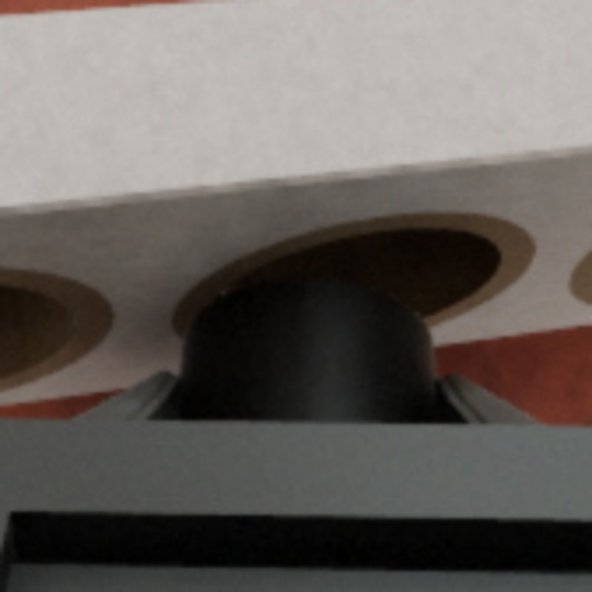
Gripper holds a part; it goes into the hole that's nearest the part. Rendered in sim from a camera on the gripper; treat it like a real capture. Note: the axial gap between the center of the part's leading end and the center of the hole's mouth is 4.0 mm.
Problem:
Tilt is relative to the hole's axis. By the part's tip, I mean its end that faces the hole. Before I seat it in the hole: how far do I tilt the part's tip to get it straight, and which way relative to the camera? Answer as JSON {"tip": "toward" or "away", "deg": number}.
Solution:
{"tip": "toward", "deg": 13}
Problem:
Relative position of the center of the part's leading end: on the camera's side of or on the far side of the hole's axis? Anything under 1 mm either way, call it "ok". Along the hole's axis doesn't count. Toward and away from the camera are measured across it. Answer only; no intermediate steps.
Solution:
far side
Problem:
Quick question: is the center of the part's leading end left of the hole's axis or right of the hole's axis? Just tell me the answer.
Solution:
left
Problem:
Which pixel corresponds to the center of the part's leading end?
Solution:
[307, 346]
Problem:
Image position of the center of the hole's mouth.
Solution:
[355, 291]
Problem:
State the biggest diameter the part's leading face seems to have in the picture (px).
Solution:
250 px
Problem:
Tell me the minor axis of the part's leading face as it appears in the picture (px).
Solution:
132 px
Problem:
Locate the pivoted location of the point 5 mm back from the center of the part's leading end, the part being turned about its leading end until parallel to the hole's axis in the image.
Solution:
[316, 391]
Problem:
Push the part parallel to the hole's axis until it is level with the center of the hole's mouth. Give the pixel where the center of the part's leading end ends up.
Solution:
[300, 310]
